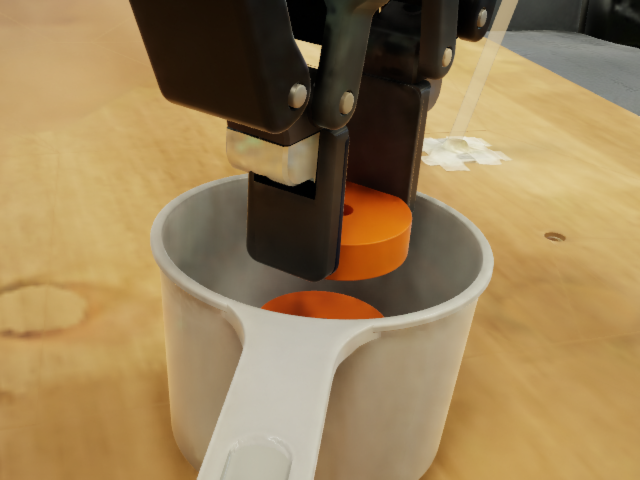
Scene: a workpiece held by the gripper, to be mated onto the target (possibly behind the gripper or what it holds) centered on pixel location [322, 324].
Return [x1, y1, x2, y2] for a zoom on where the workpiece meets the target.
[200, 140, 470, 410]
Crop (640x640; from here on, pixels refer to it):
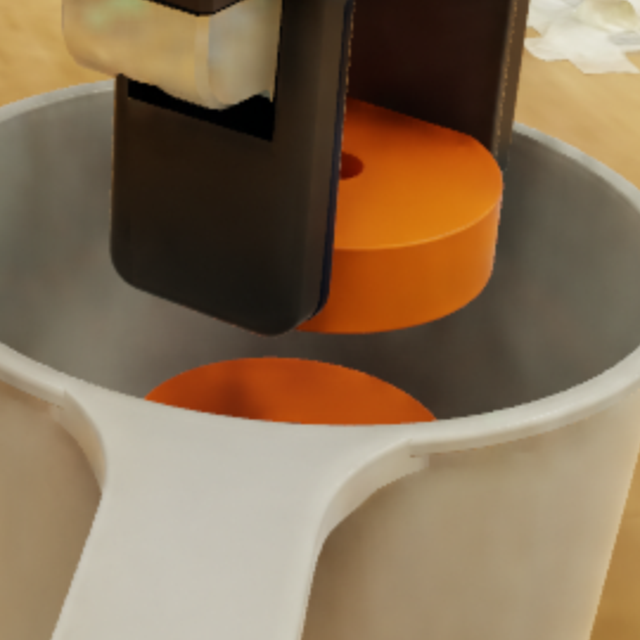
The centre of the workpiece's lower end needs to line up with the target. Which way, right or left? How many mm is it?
1.6 mm left
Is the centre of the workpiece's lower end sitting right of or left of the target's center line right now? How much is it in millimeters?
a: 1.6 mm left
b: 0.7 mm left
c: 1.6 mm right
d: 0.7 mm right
c
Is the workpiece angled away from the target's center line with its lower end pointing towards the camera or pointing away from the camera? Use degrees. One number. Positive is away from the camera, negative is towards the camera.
2
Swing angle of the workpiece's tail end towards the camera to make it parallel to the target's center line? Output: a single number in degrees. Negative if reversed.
-2
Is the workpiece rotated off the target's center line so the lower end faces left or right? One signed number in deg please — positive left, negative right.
-1
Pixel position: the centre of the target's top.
[290, 436]
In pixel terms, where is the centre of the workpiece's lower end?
[322, 247]
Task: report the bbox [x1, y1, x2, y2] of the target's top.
[127, 355, 452, 530]
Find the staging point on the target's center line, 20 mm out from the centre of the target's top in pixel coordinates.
[305, 279]
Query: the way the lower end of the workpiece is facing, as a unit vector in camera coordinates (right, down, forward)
[-0.07, 0.88, 0.47]
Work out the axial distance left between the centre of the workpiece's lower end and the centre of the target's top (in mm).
24.6
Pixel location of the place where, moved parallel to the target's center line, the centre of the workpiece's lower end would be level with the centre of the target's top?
[304, 443]
